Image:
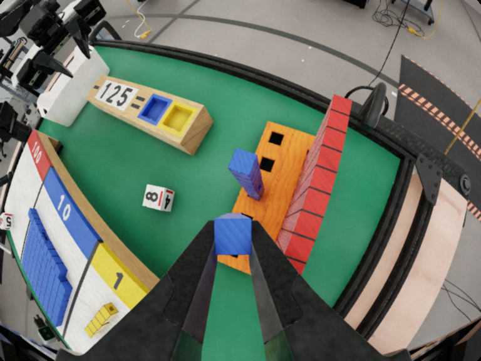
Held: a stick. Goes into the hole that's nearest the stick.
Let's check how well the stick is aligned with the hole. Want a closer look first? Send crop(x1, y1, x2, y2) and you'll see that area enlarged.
crop(190, 170, 290, 270)
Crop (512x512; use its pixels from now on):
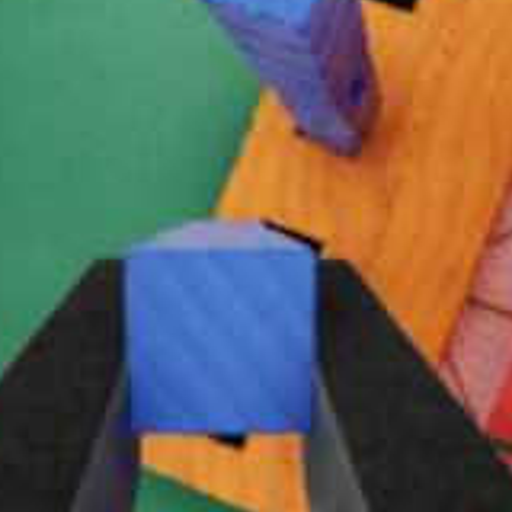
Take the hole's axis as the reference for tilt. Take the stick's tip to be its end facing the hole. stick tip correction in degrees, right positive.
10
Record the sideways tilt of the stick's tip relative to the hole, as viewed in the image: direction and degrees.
Left, 10°
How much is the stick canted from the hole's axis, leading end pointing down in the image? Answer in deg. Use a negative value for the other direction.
-4
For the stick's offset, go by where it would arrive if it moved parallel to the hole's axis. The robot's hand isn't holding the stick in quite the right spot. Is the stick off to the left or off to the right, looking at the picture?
It's off to the left.
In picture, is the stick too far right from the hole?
No
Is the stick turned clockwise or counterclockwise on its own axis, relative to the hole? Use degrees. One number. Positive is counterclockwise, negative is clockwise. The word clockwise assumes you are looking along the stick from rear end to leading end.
22
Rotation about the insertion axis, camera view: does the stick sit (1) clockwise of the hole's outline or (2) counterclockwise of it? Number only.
2
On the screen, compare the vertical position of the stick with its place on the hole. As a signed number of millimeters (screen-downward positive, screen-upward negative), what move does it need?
+1 mm
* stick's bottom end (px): (223, 254)
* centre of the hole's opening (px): (280, 262)
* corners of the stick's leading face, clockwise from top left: (189, 220), (257, 220), (257, 287), (189, 288)
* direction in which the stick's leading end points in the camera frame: [-0.03, 0.14, 0.99]
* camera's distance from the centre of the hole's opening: 23.7 cm
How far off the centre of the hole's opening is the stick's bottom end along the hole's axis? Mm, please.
Hard to tell when looking along the axis: about 6 to 31 mm. A look from the side would settle it.
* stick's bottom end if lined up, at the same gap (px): (266, 260)
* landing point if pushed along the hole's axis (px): (241, 256)
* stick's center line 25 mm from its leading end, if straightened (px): (198, 250)
